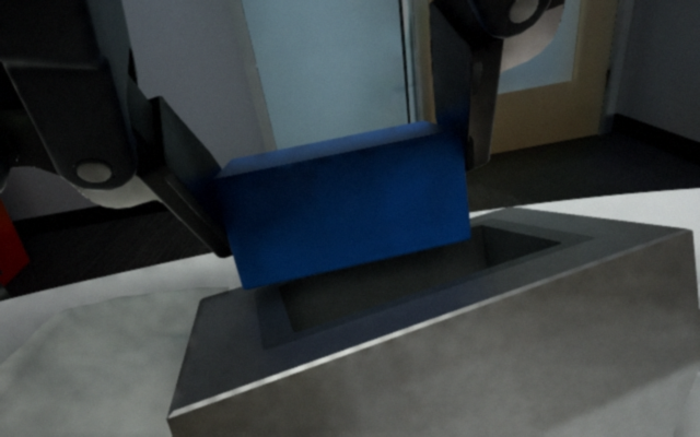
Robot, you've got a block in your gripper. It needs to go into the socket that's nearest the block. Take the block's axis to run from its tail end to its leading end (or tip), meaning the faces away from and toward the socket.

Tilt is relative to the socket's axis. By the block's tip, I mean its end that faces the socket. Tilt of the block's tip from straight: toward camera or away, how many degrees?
Away, 9°
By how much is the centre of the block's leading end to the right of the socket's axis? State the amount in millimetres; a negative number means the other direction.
-13
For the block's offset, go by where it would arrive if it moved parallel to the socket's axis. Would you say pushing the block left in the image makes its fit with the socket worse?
Yes
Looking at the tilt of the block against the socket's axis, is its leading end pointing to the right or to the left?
Left
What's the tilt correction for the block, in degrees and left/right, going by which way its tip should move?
3° right
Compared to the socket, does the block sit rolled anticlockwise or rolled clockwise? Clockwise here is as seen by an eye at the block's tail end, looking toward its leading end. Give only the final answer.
Clockwise
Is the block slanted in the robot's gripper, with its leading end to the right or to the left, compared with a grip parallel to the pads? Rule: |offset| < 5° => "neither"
Left
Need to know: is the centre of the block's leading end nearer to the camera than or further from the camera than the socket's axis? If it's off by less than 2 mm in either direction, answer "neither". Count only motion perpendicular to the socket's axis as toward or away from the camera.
Further
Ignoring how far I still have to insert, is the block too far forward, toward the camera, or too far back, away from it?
It's too far back.
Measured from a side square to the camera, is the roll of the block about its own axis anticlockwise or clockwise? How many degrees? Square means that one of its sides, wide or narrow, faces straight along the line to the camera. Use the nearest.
Anticlockwise, 4°
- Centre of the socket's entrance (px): (408, 266)
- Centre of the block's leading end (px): (352, 245)
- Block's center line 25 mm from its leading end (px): (335, 159)
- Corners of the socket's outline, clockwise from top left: (277, 286), (480, 224), (564, 242), (294, 333)
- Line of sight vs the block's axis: 67°
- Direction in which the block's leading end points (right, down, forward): [0.18, 0.93, 0.32]
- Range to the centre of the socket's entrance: 10.3 cm
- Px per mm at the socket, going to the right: 4.0
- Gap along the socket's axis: 5 mm
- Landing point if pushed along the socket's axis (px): (356, 261)
